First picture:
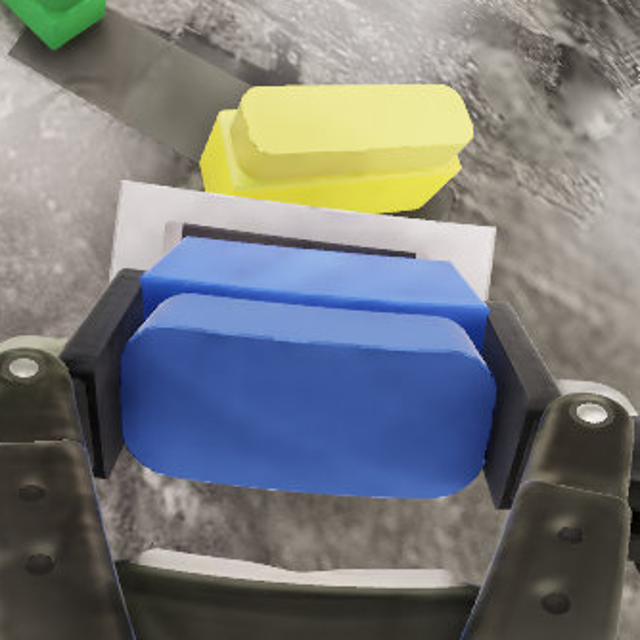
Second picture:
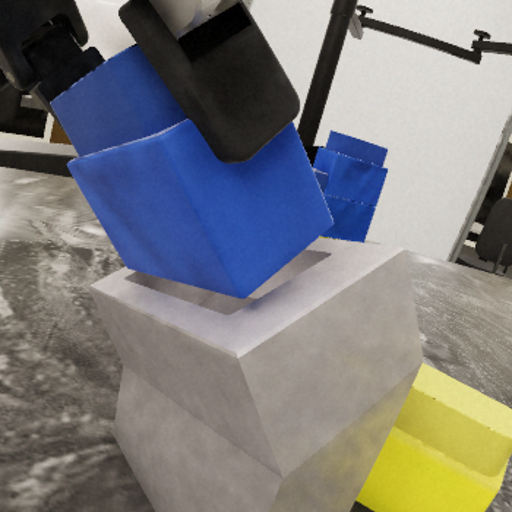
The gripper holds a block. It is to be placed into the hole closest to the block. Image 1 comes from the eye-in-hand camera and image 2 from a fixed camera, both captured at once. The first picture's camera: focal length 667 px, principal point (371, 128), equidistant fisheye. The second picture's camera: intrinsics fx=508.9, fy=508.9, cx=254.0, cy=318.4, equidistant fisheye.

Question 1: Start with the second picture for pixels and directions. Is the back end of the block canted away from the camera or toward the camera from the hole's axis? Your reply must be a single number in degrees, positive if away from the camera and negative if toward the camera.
-5
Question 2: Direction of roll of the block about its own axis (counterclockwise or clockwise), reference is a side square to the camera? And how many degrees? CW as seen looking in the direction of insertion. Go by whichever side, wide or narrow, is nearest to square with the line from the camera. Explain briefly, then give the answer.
Across its leading end, its midline runs from (172, 281) to (256, 217)
Square to the camera, that would run from (165, 274) to (267, 221)
So it's rolled about 27° counterclockwise
Answer: Counterclockwise, 27°
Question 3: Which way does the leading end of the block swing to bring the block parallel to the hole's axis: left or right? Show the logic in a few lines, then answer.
Leading end at (216, 247)
50 mm back along its center line: (130, 80)
If it were straight, that would be at (155, 70)
The difference has a component of 26.8 px left
At about 4.06 px/mm, that's 26.8 / 4.06 = 6.6 mm
Its back end leans asin(6.6 / 50) = 8° that way, so its leading end points right
Answer: Left
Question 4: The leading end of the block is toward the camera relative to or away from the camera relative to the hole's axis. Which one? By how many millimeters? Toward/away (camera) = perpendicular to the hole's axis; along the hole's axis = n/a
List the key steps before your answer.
Leading end at (216, 247), hole at (213, 267)
Gap along the axis ≈ 6.7 mm
Pushed straight in, it lands at (224, 269)
Its miss has a component of 6.3 px toward the camera
Scale that way ≈ 1.11 px/mm
Offset = 6.3 / 1.11 = 5.7 mm
Answer: Toward, 5.7 mm
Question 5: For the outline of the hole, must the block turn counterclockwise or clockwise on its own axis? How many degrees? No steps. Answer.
Clockwise, 2°
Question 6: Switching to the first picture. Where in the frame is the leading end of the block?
(312, 314)
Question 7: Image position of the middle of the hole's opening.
(288, 306)
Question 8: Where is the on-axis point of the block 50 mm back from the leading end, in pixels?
(306, 406)
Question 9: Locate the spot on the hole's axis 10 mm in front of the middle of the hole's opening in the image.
(285, 312)
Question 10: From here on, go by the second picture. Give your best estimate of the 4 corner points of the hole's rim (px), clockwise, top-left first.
(122, 278), (204, 236), (334, 253), (228, 316)
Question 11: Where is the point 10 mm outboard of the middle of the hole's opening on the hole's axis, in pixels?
(202, 234)
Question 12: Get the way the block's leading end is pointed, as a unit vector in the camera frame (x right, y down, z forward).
[0.40, 0.77, 0.49]
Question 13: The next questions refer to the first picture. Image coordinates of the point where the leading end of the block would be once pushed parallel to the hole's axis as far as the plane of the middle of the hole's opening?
(313, 310)
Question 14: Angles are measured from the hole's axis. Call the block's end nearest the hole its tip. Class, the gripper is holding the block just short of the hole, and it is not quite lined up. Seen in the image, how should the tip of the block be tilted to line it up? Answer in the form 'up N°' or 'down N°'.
down 9°
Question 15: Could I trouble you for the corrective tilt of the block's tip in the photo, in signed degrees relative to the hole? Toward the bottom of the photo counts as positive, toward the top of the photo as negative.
+9°
